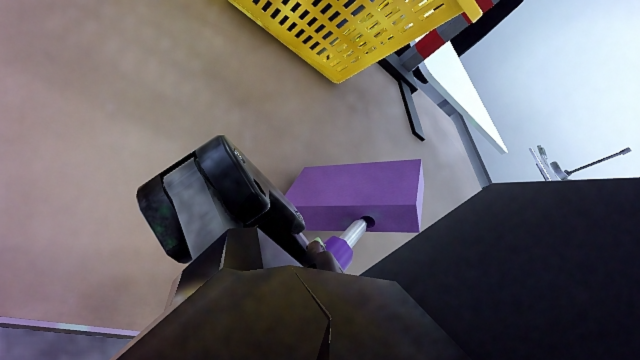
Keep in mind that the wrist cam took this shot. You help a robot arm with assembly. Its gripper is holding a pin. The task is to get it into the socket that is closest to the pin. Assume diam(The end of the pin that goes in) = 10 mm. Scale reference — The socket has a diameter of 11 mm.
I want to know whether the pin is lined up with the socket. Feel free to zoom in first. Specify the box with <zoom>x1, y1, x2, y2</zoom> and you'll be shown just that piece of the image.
<zoom>320, 190, 420, 290</zoom>
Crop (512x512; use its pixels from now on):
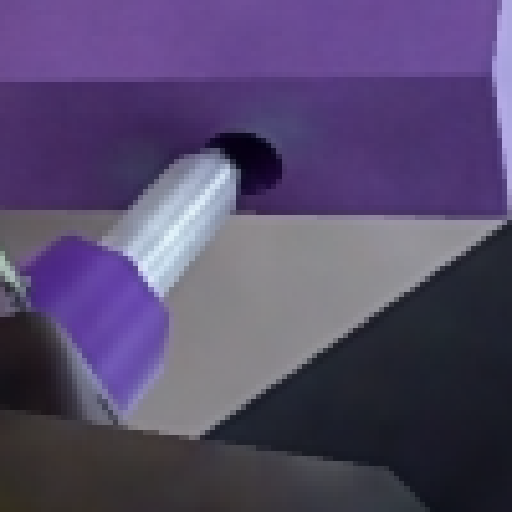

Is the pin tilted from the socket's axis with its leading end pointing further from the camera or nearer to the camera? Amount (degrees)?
8 degrees further

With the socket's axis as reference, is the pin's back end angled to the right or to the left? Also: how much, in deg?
14 degrees left

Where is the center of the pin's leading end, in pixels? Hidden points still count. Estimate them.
(217, 169)

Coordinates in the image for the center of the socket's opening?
(242, 163)

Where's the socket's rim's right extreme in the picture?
(281, 175)

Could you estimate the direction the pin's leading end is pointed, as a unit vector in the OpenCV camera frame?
[0.51, -0.34, 0.79]

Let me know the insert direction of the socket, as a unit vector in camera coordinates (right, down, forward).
[0.31, -0.54, 0.78]

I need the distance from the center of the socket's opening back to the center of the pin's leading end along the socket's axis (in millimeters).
3.0

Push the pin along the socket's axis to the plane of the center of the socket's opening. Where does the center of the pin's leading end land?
(222, 155)
